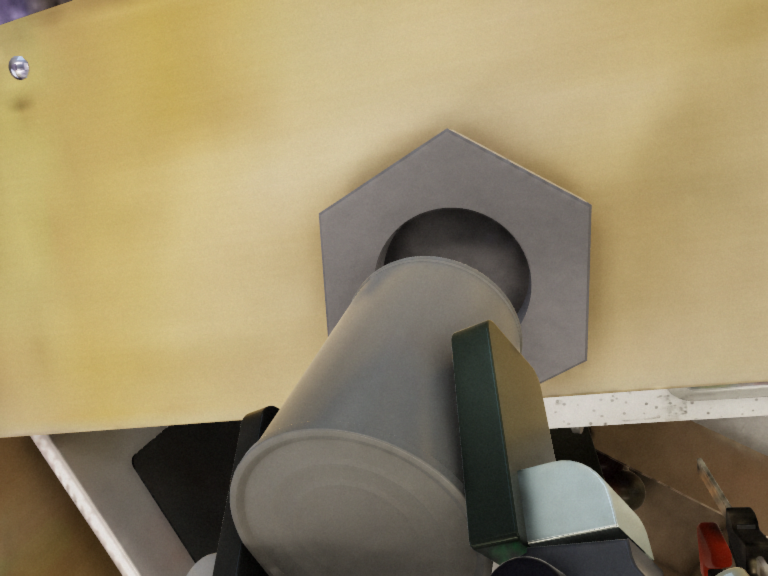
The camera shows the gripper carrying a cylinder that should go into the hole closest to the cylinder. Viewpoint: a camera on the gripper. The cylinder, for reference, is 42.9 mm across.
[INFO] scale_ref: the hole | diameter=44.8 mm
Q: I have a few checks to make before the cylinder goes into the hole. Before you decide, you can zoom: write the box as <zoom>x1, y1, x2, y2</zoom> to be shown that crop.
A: <zoom>190, 80, 650, 540</zoom>
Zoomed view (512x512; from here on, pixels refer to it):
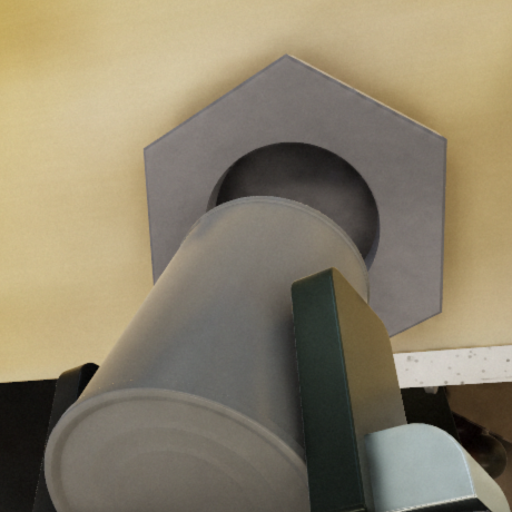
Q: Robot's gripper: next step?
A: Tilt the cylinder's rear end 14° toward the viewer, pivoting on its leading end. Shift the cylinder 6.4 mm toward the viewer. Then guide it straight in.
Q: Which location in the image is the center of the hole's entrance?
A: [290, 229]
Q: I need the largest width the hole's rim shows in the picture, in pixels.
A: 176 px
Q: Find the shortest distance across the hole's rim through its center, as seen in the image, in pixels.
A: 169 px
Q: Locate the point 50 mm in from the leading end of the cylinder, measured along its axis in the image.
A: [205, 450]
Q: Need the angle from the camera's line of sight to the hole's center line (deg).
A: 14°
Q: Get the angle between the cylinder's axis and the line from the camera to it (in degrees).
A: 33°
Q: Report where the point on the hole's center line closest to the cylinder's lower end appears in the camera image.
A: [279, 259]
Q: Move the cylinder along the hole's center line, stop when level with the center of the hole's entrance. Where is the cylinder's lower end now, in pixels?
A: [282, 252]
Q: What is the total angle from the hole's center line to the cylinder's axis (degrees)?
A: 14°
